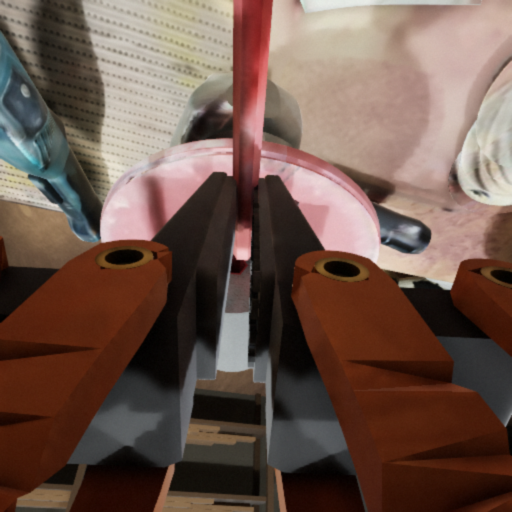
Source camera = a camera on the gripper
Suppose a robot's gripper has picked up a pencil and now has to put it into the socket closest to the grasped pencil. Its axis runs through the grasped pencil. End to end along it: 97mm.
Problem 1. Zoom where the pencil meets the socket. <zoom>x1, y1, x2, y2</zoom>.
<zoom>190, 180, 310, 300</zoom>
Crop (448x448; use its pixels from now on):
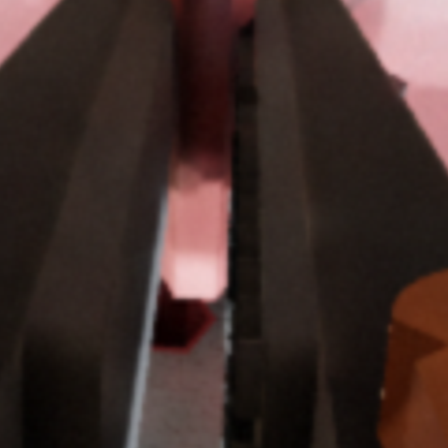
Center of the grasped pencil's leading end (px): [196, 271]
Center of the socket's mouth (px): [164, 315]
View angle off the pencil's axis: 38.3°
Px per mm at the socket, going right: 10.4
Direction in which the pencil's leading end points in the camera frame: [-0.05, 0.61, 0.79]
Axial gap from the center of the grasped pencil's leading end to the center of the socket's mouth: 2.3 mm
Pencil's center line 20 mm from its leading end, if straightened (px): [204, 125]
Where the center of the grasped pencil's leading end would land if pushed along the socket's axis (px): [196, 286]
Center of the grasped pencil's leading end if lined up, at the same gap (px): [164, 301]

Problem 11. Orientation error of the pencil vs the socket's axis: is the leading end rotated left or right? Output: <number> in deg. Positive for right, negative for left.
0.3

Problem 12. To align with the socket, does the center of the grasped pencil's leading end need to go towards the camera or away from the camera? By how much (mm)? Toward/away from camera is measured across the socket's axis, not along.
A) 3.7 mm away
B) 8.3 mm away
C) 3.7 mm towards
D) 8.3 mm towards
C
